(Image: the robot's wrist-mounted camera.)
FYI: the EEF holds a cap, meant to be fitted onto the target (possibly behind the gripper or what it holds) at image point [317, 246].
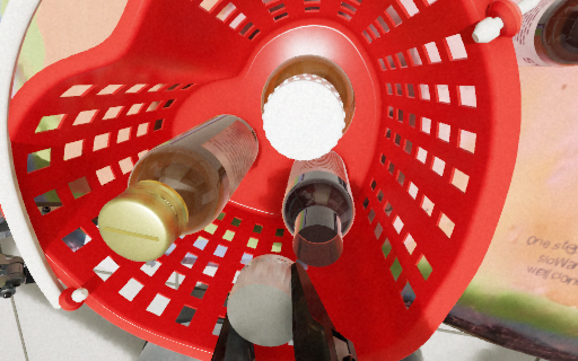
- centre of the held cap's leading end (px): [274, 283]
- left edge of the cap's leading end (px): [241, 277]
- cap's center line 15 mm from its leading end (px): [266, 306]
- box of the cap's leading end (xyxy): [241, 253, 307, 311]
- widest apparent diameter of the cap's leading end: 68 px
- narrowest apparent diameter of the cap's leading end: 56 px
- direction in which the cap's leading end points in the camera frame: [0.16, -0.30, 0.94]
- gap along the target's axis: 14 mm
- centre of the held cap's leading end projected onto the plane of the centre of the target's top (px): [278, 263]
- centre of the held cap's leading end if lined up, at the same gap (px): [317, 265]
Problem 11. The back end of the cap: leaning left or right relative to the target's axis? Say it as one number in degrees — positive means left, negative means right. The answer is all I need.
4
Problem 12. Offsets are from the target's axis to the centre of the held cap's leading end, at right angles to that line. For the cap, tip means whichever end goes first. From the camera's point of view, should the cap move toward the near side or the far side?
Toward the near side.
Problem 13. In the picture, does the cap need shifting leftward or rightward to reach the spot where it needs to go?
It needs shifting rightward.
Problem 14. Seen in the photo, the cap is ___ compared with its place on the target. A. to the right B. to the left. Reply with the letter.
B
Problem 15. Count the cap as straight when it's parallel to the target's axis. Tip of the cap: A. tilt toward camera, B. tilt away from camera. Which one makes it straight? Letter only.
A
